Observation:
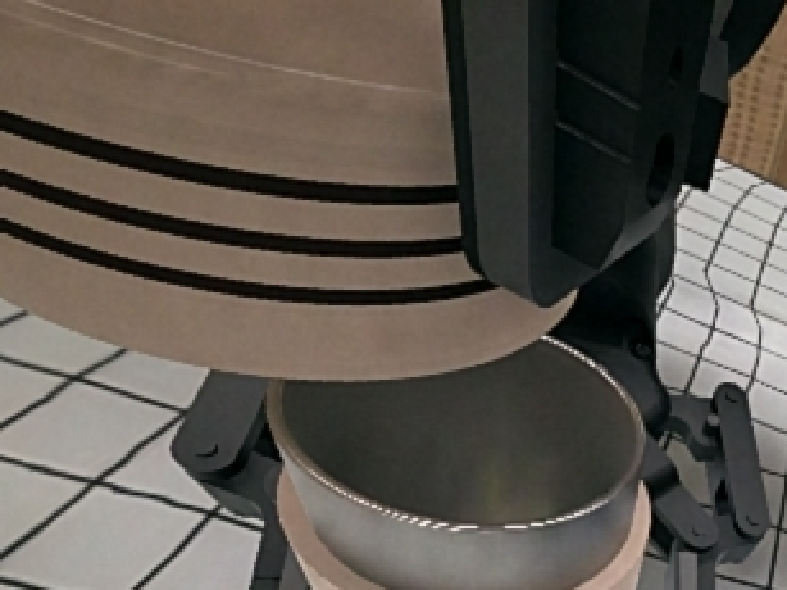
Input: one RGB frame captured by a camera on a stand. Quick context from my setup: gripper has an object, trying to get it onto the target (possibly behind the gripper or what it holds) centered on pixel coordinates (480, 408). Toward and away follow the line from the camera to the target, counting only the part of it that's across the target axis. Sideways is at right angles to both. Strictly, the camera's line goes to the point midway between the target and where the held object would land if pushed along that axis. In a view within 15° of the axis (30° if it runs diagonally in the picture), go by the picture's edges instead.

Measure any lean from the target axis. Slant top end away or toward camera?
away

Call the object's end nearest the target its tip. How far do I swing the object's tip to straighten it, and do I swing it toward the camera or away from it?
2°, toward the camera

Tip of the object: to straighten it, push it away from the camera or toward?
Toward

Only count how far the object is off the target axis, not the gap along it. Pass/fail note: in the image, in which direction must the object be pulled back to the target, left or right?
Right

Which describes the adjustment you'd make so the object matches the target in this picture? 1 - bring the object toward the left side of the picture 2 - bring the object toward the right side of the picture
2

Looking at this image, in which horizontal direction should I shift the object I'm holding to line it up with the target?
To the right.
